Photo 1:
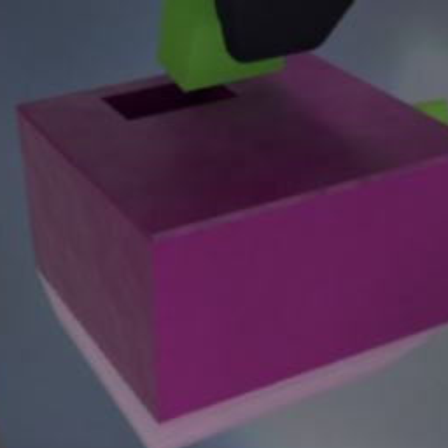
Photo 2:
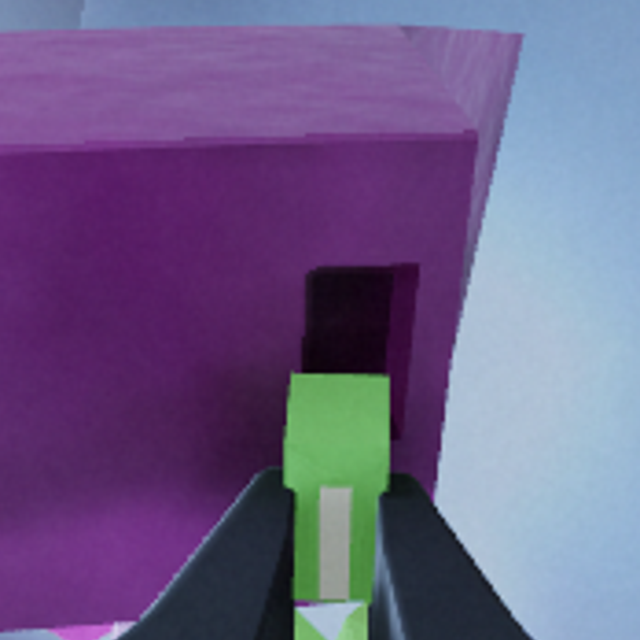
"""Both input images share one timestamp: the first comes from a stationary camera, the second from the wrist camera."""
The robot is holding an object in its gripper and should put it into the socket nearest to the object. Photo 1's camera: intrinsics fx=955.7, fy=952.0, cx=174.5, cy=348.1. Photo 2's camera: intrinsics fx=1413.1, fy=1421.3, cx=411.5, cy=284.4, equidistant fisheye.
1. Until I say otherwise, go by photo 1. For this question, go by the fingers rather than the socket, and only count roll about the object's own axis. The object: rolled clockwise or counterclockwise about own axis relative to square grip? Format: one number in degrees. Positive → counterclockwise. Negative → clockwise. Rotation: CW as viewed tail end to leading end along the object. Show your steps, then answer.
Across its leading end, its midline runs from (170, 76) to (266, 55)
Square in the fingers, that would run from (169, 75) to (267, 56)
So it's rolled about 1° counterclockwise
=> +1
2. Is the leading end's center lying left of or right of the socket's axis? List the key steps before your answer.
Leading end at (219, 65), socket at (169, 97)
Gap along the axis ≈ 4.0 mm
Pushed straight in, it lands at (219, 92)
Its miss has a component of 49.4 px right
Scale that way ≈ 6.96 px/mm
Offset = 49.4 / 6.96 = 7.1 mm
=> Right
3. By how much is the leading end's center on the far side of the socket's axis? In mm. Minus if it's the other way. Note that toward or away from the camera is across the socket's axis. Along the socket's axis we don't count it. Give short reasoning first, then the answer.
Photo 1: leading end at (219, 65), socket at (169, 97)
Photo 2: leading end at (338, 454), socket at (356, 358)
Let g be the gap along the axis, d the offset away from photo 1's camera, and s the offset to the right in photo 1
s ≈ 7.1 mm
In photo 1 it looks 4.2 mm out along the axis: 0.93 g + 0.37 d - 0.01 s = 4.2
In photo 2 it looks -4.7 mm across the axis (right is positive): 0.62 d - 0.79 s = -4.7
Solving: g = 4.0 mm, d = 1.5 mm
=> +1.5
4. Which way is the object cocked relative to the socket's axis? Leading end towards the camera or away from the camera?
Away
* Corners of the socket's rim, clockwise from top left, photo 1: (100, 97), (207, 75), (240, 96), (128, 120)
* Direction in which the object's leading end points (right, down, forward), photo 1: [-0.11, 0.66, 0.74]
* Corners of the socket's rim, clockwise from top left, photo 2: (307, 268), (420, 263), (402, 439), (297, 447)
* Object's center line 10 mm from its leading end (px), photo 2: (335, 529)
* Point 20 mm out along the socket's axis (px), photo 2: (419, 501)
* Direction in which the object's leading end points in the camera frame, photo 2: [-0.02, -0.50, 0.87]
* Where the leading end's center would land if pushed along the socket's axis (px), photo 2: (328, 427)
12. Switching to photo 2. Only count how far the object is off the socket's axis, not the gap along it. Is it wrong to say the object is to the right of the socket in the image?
Yes
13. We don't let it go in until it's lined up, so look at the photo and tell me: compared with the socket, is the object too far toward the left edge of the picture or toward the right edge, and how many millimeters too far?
Toward the left edge, 4.5 mm
